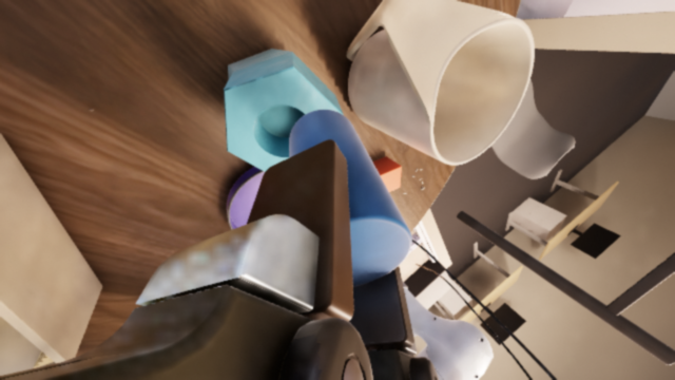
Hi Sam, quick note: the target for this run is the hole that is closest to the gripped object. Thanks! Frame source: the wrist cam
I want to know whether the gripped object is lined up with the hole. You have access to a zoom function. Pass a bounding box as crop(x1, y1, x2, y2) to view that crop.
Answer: crop(160, 0, 510, 350)
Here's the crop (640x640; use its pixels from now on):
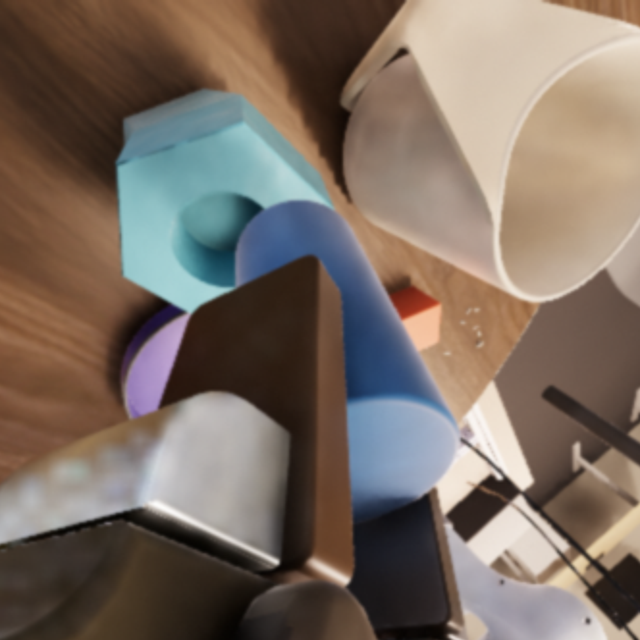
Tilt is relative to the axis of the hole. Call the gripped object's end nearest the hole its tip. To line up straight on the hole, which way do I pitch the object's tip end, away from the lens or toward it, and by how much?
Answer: Toward the lens, 4°
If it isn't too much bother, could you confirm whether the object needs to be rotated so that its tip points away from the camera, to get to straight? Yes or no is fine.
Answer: No
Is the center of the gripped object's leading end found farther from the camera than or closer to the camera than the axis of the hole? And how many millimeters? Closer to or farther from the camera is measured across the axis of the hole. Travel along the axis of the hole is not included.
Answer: 10.2 mm closer
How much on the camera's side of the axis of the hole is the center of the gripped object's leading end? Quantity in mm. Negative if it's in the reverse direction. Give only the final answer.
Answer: 10.2
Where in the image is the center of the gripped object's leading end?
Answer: (297, 259)
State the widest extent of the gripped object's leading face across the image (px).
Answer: 122
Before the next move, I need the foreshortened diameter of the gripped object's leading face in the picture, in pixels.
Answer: 110
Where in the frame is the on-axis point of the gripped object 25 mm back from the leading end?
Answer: (313, 319)
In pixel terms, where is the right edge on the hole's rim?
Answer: (279, 240)
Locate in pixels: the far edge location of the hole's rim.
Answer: (233, 287)
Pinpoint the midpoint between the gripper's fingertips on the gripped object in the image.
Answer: (320, 365)
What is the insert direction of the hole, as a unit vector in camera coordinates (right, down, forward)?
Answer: [-0.17, -0.69, 0.70]
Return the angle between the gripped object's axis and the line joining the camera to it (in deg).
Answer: 29
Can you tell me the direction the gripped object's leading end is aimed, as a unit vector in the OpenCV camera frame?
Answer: [-0.18, -0.64, 0.75]
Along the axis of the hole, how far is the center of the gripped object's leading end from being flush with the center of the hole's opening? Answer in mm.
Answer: 27.2 mm
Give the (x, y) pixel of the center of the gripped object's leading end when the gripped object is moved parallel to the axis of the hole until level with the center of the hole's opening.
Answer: (286, 208)
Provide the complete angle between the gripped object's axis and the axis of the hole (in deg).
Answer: 4
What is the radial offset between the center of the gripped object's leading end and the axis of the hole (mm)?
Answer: 21.1
